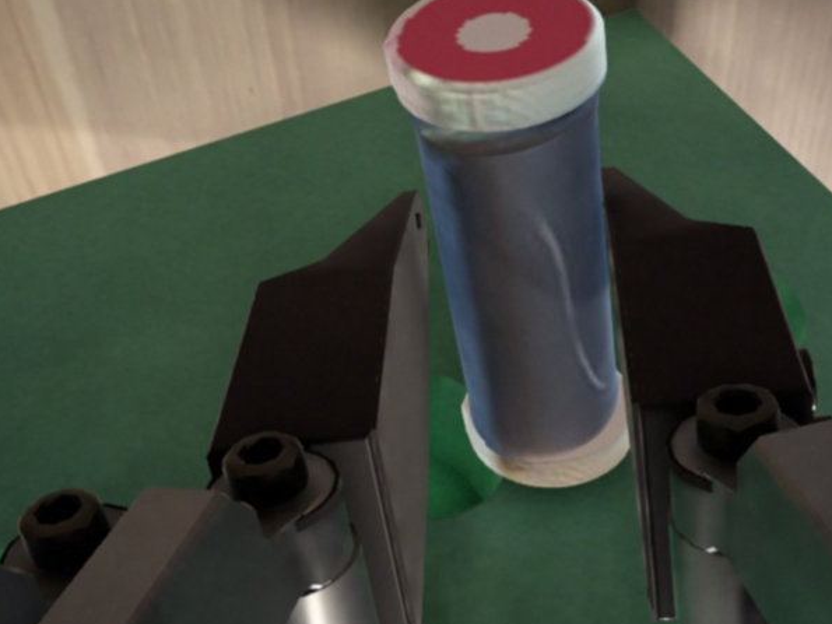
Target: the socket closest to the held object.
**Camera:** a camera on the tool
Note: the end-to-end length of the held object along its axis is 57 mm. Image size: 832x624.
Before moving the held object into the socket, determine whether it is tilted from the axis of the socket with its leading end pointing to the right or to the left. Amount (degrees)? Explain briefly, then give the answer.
Leading end at x=550, y=429
50 mm back along its center line: x=514, y=81
If it were straight, that would be at x=615, y=113
The difference has a component of 103.3 px to the left
At about 10.5 px/mm, that's 103.3 / 10.5 = 9.8 mm
Its rear end leans asin(9.8 / 50) = 11° that way, so its leading end points to the right
=> 11° right
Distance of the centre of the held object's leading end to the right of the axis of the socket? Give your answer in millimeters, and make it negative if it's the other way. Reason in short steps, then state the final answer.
Leading end at x=550, y=429, socket at x=417, y=443
Gap along the axis ≈ 9.8 mm
Pushed straight in, it lands at x=541, y=474
Its miss has a component of 127.0 px to the right
Scale that way ≈ 7.69 px/mm
Offset = 127.0 / 7.69 = 16.5 mm
=> 16.5
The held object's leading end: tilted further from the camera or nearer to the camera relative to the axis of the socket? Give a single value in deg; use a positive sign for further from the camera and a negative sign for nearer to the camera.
-5
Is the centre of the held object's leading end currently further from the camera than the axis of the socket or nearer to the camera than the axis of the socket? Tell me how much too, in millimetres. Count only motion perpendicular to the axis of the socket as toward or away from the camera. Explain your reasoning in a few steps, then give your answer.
Leading end at x=550, y=429, socket at x=417, y=443
Gap along the axis ≈ 9.8 mm
Pushed straight in, it lands at x=541, y=474
Its miss has a component of 13.7 px nearer to the camera
Scale that way ≈ 6.3 px/mm
Offset = 13.7 / 6.3 = 2.2 mm
=> 2.2 mm nearer
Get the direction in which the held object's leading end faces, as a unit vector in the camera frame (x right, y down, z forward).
[0.10, 0.71, 0.69]
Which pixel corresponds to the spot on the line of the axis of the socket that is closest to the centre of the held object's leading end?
x=421, y=397
